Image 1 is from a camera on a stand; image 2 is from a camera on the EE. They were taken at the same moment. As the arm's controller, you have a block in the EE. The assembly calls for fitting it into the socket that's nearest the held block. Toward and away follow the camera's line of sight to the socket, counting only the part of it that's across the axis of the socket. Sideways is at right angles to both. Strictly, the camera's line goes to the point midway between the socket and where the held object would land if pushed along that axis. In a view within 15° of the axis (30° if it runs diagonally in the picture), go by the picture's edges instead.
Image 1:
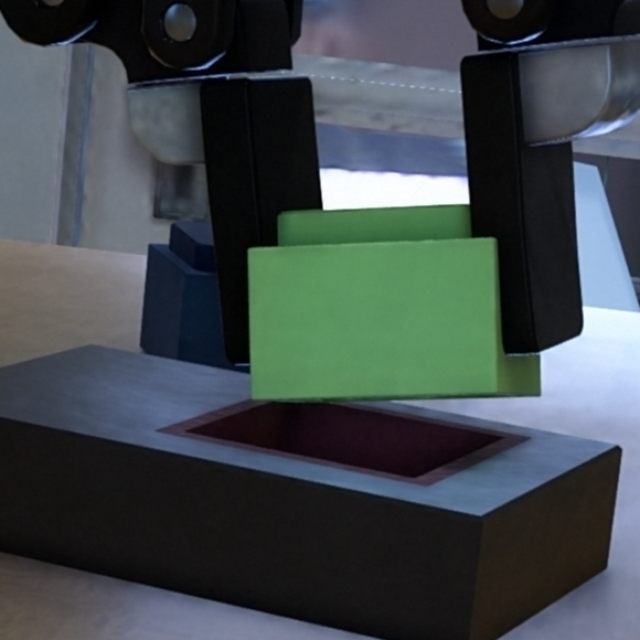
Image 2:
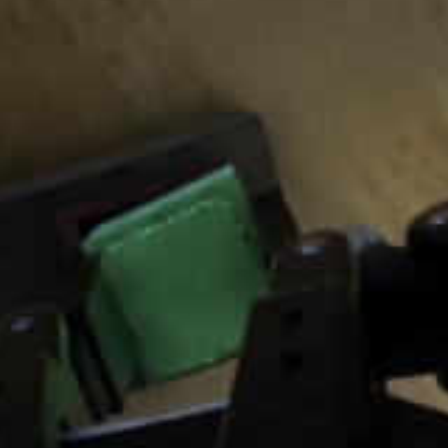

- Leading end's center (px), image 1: (400, 398)
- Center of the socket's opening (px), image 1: (348, 434)
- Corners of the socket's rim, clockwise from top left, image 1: (182, 431), (289, 395), (506, 437), (415, 478)
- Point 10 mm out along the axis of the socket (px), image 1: (356, 360)
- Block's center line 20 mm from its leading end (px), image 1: (397, 245)
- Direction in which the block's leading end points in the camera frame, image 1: [0.02, 1.00, 0.00]
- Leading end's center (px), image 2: (195, 261)
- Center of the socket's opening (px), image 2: (163, 267)
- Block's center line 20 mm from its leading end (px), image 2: (190, 284)
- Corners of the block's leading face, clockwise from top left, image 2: (96, 226), (231, 163), (294, 294), (160, 353)
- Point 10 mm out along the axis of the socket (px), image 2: (171, 281)
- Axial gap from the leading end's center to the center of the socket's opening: 5.8 mm
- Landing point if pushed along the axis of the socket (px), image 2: (190, 253)
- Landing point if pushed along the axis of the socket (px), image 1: (396, 442)

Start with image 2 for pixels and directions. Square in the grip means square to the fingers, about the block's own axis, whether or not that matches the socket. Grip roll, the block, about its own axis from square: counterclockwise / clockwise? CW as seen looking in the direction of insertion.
Counterclockwise

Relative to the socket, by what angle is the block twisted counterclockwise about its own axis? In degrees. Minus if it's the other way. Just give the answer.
9

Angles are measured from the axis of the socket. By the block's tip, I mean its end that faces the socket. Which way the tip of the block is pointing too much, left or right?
It points too much to the right.

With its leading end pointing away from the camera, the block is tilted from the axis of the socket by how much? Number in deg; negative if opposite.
11

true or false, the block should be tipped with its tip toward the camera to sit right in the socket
true

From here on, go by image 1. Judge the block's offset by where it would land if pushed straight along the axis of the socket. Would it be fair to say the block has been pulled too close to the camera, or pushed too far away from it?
pulled

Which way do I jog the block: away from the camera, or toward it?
away
